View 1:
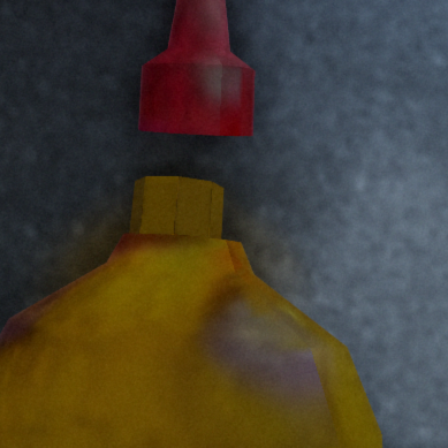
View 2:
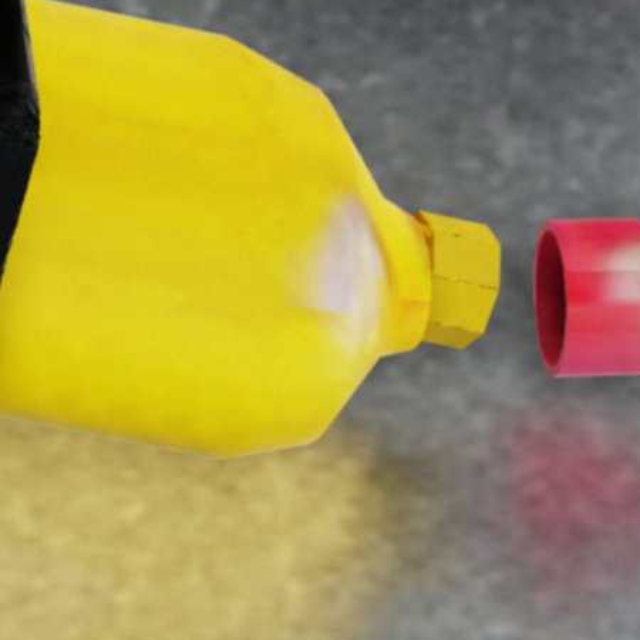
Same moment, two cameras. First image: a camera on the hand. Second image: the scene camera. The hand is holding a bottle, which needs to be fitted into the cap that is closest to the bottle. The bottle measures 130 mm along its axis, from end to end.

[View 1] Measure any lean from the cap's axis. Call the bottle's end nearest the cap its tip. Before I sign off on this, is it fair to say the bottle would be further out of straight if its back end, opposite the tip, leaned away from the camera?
No
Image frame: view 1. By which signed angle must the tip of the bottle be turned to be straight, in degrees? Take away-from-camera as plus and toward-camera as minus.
-18°
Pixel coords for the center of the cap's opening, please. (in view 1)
(195, 131)
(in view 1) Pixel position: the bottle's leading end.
(179, 184)
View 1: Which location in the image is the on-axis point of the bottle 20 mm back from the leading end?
(169, 309)
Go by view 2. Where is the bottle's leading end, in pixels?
(474, 287)
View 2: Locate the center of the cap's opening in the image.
(551, 298)
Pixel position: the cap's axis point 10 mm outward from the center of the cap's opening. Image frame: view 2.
(471, 300)
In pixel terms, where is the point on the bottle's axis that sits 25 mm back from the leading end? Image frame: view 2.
(287, 247)
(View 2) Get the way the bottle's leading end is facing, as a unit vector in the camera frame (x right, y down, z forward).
[0.90, 0.18, 0.40]
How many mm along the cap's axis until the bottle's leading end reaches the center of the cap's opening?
9.3 mm
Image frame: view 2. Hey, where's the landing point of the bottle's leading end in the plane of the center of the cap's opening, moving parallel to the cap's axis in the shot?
(549, 285)
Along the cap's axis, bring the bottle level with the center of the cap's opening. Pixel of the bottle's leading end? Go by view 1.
(182, 130)
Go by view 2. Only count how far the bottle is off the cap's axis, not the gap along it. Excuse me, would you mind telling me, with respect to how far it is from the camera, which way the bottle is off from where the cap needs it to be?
Too far from the camera
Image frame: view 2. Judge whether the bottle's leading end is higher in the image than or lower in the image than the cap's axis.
Higher
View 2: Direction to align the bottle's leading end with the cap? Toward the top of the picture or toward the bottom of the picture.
Down
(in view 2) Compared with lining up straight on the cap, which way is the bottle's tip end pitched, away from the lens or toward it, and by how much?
Away from the lens, 13°
